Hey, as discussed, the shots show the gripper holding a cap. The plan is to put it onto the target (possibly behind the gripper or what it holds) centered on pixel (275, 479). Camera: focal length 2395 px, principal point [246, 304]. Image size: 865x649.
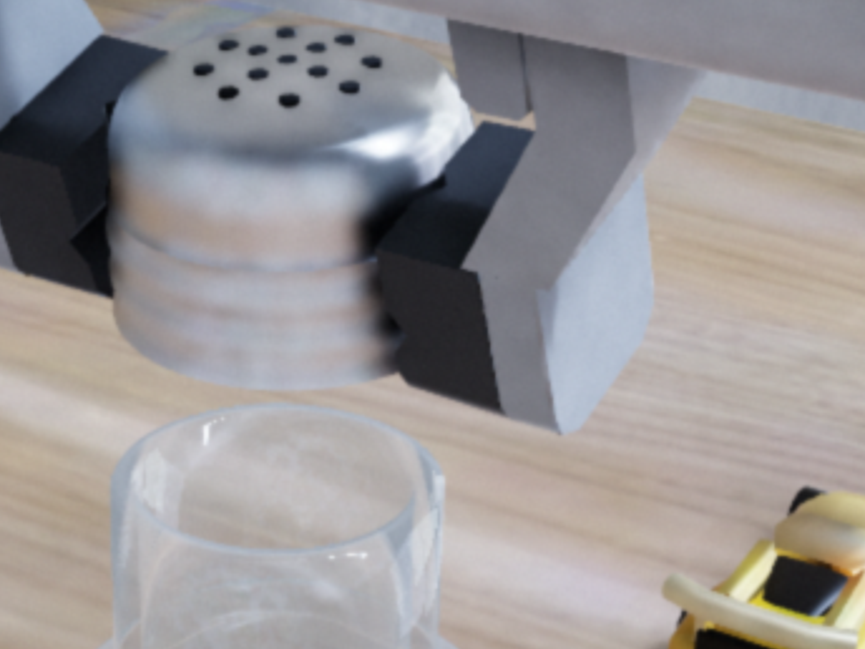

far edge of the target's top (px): [276, 402]
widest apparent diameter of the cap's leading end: 371 px
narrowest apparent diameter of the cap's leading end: 177 px
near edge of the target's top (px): [275, 566]
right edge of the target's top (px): [445, 479]
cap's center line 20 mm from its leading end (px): [288, 86]
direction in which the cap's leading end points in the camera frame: [0.05, 0.88, 0.48]
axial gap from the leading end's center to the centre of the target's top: 16.6 mm
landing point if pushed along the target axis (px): [297, 461]
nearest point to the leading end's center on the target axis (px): [275, 311]
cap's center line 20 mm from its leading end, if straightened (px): [297, 80]
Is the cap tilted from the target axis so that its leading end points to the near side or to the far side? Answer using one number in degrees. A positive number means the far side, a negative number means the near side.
4
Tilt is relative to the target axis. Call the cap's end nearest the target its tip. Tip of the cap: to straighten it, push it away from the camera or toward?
Toward
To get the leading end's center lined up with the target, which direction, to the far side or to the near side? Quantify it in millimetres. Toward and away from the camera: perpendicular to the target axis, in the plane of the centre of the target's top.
near side, 3.4 mm
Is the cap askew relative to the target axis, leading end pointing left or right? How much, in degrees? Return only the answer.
right, 2 degrees
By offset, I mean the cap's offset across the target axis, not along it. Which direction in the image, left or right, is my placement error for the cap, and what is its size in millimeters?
Right, 1.9 mm
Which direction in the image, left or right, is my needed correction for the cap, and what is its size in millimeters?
Left, 1.9 mm
